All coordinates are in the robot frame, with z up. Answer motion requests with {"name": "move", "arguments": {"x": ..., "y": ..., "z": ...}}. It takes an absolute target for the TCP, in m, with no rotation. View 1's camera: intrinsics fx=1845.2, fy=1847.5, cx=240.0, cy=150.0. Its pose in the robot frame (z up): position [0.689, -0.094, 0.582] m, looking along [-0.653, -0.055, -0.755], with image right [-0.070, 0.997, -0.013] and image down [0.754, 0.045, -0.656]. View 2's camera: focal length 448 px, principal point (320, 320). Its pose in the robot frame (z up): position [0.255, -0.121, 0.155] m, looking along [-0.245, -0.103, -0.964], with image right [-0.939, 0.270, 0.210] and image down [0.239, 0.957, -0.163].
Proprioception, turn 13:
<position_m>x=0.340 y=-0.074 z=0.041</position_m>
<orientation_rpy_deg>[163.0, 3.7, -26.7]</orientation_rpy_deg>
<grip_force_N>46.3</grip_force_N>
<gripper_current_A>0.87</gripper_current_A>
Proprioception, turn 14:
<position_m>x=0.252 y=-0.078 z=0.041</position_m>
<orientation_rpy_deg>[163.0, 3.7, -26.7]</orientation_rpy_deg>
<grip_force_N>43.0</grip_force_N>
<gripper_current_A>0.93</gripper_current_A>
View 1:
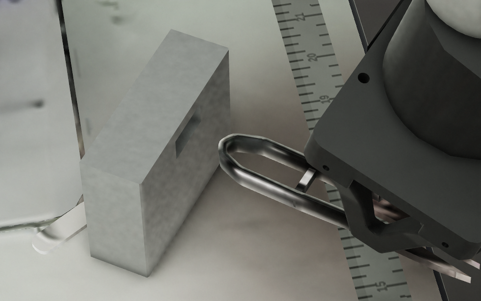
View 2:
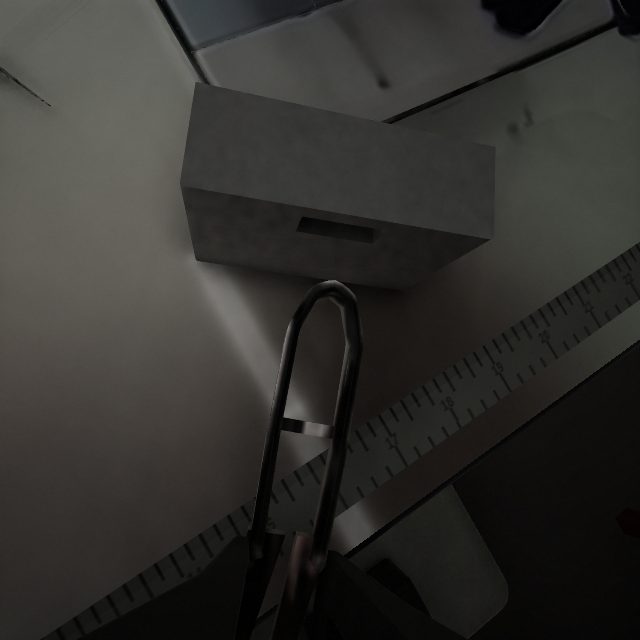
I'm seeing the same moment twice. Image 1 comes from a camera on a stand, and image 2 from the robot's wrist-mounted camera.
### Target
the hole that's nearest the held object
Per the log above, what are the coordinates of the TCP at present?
x=0.252 y=-0.078 z=0.041

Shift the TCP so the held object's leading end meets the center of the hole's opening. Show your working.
Now at x=0.252 y=-0.078 z=0.041
Move by x=-0.005 y=-0.013 z=0.003
x: 0.252 - 0.005 = 0.247
y: -0.078 - 0.013 = -0.091
z: 0.041 + 0.003 = 0.044
=> {"name": "move", "arguments": {"x": 0.247, "y": -0.091, "z": 0.044}}

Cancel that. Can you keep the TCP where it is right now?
{"name": "move", "arguments": {"x": 0.252, "y": -0.078, "z": 0.041}}
